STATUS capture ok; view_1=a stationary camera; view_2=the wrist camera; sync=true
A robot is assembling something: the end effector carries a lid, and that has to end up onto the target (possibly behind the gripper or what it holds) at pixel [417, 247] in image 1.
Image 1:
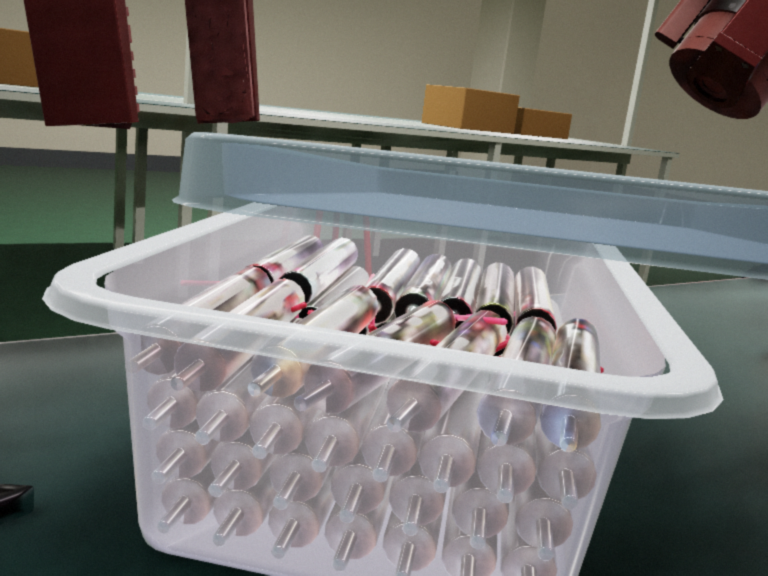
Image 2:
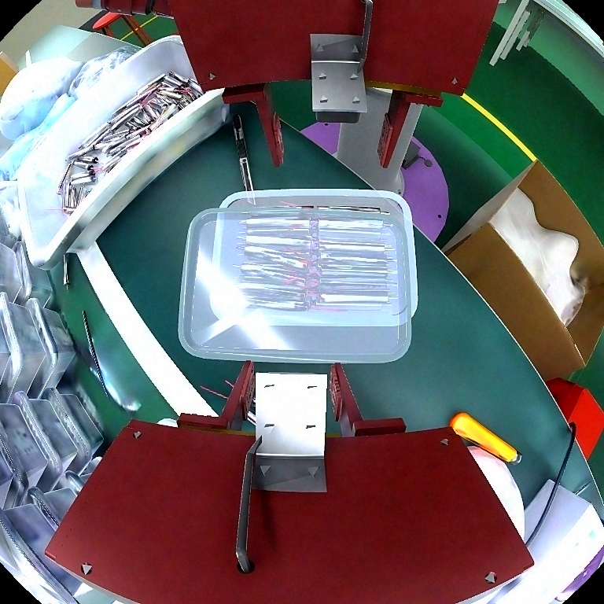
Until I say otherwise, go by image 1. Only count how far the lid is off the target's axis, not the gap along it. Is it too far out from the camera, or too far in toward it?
Too far in toward the camera, 13.0 mm.
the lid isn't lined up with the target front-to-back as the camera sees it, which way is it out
forward, toward the camera
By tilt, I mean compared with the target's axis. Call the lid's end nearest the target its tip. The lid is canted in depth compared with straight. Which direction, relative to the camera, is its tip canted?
Toward the camera
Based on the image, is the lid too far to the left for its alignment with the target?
No
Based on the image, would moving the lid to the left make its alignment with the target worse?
No
